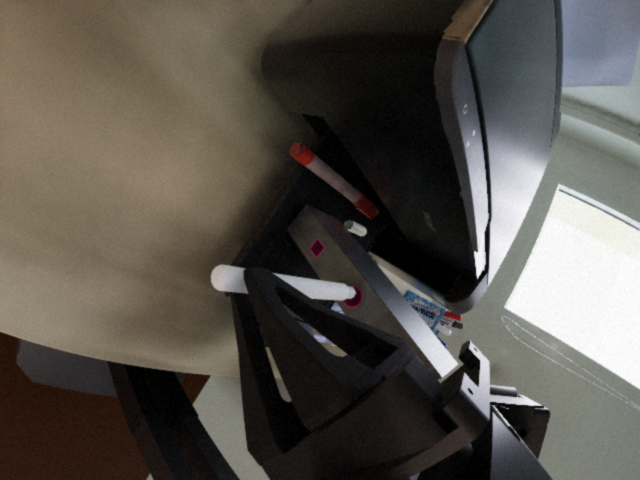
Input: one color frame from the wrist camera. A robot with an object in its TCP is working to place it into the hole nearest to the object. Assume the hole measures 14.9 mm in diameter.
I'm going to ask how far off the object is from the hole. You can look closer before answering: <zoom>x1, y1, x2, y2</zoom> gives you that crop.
<zoom>300, 250, 400, 350</zoom>
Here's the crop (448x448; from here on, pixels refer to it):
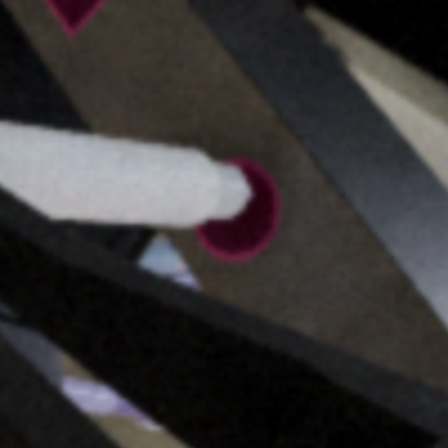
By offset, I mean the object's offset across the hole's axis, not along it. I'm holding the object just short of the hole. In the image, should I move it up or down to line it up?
down
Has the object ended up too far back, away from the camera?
No
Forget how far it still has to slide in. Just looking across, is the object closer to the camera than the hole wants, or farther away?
closer
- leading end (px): [247, 193]
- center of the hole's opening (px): [235, 209]
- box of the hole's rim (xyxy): [196, 164, 274, 254]
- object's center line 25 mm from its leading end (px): [160, 185]
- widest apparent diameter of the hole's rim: 91 px
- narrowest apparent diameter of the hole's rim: 77 px
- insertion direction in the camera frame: [0.61, 0.20, 0.77]
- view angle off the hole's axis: 31°
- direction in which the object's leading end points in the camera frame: [0.61, 0.19, 0.77]
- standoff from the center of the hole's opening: 0.9 mm
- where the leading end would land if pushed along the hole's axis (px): [250, 193]
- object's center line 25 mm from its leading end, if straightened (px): [160, 184]
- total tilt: 0°
